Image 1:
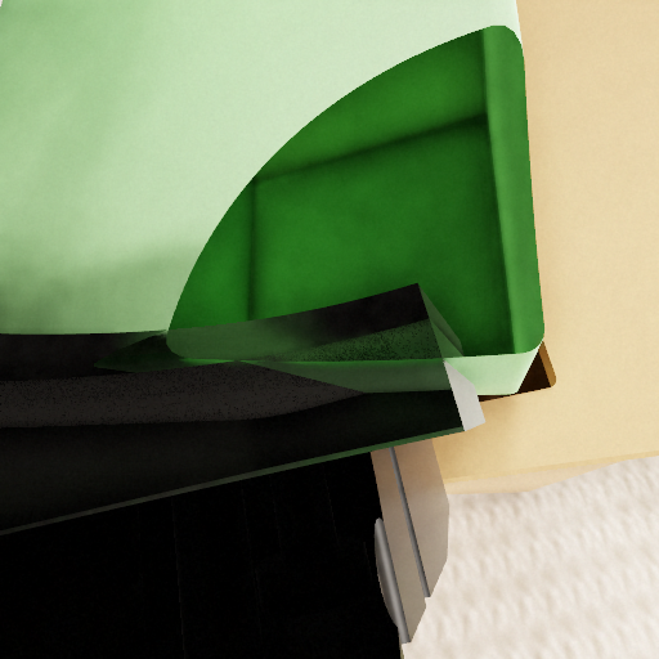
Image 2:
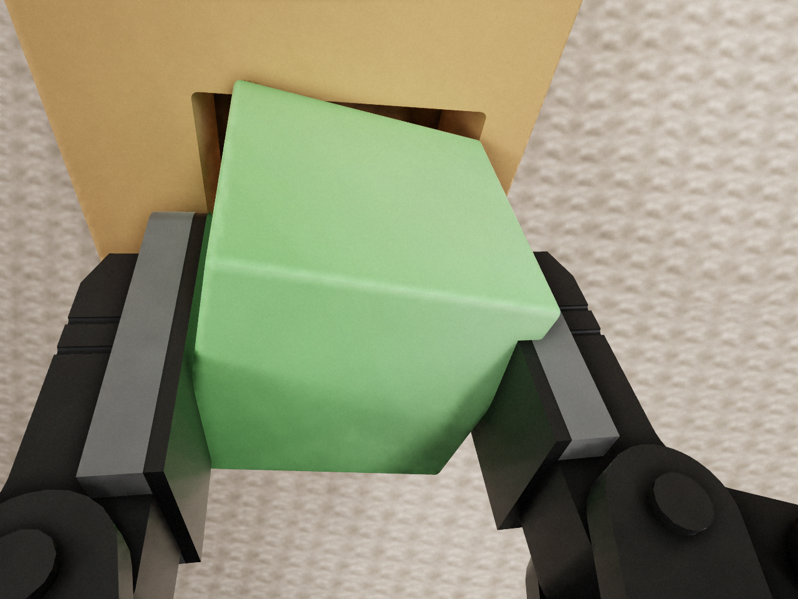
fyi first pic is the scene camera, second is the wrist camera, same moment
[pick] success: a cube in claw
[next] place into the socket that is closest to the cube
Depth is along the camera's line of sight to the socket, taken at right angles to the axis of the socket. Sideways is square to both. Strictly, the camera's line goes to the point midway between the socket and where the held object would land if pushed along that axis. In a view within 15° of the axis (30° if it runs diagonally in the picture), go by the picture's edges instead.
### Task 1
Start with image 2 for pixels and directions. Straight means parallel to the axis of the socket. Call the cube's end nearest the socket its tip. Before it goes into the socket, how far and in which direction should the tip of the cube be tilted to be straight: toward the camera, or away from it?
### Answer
4° toward the camera
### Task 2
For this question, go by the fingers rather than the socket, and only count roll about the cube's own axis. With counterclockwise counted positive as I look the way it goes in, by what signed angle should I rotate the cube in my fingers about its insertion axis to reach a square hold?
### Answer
12°
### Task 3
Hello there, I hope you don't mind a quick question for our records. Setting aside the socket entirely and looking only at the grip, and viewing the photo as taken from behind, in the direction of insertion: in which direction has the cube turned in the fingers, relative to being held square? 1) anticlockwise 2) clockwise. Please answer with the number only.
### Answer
2
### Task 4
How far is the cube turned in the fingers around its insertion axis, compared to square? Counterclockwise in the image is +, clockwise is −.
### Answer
-12°
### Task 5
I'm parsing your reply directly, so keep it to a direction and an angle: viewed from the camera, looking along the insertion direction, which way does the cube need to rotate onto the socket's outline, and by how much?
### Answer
counterclockwise 11°
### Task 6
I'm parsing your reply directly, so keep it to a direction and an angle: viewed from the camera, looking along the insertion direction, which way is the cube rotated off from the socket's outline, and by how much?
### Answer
clockwise 11°
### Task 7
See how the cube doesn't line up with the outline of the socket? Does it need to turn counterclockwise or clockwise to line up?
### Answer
counterclockwise
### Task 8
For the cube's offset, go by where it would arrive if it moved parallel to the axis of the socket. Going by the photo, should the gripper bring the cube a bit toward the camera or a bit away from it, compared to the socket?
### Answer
A bit away from the camera, 2.3 mm.
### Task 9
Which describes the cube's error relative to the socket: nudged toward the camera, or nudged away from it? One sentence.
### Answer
It's nudged toward the camera.
